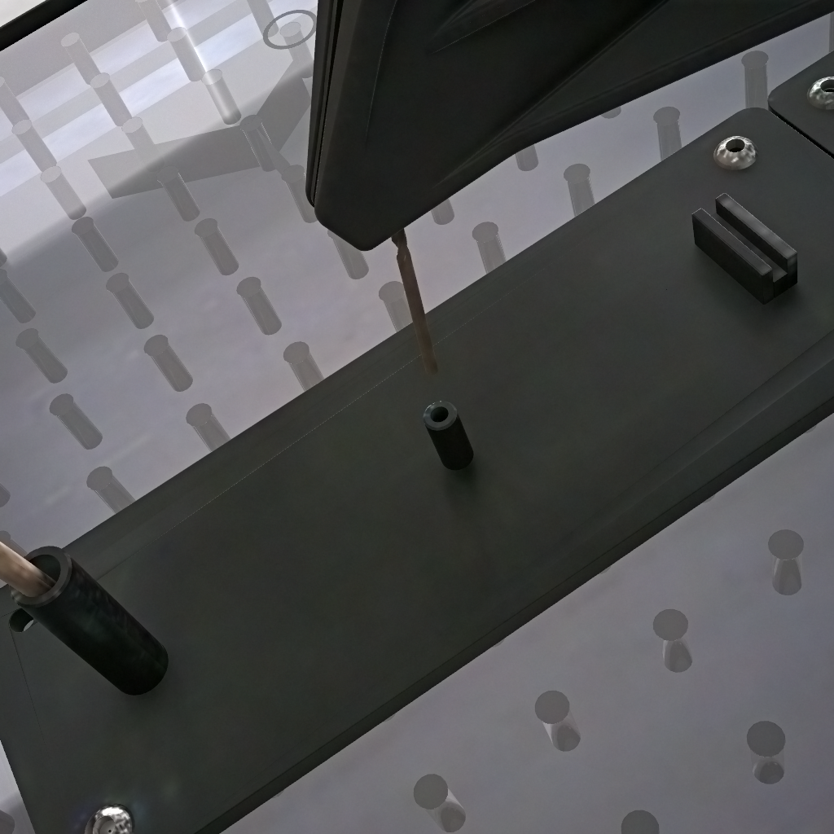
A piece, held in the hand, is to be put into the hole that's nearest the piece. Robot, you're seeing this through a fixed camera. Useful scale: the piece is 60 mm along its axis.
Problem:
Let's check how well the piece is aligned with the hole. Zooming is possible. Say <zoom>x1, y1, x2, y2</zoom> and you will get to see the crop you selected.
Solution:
<zoom>310, 220, 540, 450</zoom>
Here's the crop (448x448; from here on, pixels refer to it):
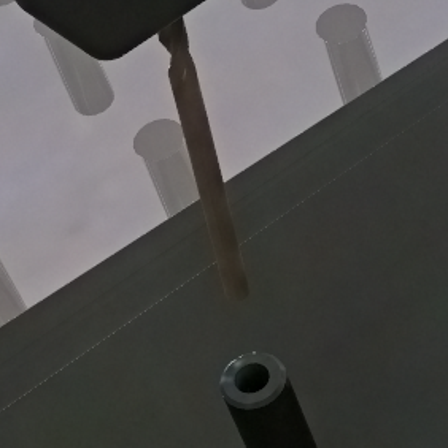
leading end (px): [237, 292]
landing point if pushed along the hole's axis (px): [265, 358]
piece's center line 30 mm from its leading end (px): [183, 74]
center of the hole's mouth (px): [252, 378]
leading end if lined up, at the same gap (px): [223, 313]
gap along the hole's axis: 10.7 mm
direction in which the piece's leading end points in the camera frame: [0.16, 0.56, 0.81]
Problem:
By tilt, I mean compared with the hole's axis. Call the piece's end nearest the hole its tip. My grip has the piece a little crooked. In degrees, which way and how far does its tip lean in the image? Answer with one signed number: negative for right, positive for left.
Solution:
5°
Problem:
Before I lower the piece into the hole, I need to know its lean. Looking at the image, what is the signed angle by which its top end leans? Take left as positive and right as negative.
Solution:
-5°
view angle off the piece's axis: 37 deg
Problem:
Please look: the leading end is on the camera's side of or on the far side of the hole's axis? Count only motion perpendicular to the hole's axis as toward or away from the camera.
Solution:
far side
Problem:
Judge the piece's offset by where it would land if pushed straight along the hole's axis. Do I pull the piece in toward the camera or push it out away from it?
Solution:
Pull it in toward the camera, 1.5 mm.
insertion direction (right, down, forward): [0.25, 0.55, 0.80]
